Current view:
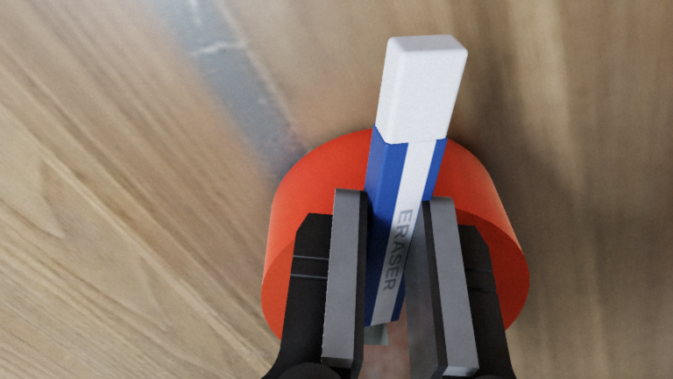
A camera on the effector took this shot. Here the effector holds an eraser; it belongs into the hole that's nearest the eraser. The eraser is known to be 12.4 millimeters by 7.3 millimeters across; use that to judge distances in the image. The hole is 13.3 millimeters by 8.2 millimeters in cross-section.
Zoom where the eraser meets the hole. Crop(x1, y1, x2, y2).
crop(260, 149, 490, 379)
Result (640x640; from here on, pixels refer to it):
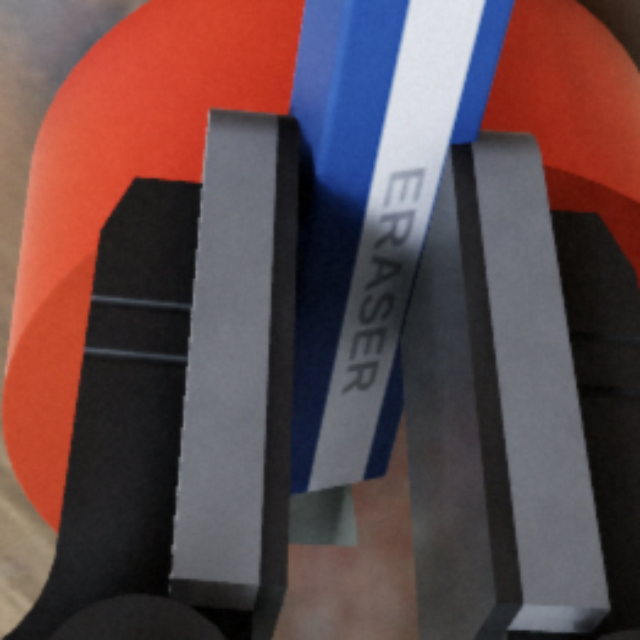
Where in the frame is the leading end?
(312,458)
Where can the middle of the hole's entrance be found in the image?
(286,507)
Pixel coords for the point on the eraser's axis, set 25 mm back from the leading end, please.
(349,279)
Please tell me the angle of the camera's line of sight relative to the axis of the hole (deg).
36
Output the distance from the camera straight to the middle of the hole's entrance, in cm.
14.0 cm
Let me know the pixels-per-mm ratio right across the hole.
10.3
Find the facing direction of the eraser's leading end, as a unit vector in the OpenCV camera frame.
[-0.07, 0.75, 0.66]
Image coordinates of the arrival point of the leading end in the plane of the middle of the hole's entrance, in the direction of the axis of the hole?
(302,508)
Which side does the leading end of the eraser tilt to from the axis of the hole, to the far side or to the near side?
Far side
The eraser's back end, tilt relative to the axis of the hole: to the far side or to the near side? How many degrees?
2° to the near side
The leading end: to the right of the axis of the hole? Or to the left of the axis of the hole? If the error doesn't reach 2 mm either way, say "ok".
ok
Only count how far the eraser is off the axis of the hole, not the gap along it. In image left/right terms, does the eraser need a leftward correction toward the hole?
Yes
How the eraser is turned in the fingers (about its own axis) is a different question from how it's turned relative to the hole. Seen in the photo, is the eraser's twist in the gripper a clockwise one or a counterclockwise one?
It's a counterclockwise twist.
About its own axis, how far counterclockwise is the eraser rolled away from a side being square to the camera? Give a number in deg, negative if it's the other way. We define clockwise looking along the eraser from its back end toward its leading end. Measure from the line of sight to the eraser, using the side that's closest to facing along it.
28
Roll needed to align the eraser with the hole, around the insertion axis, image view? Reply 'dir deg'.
cw 15
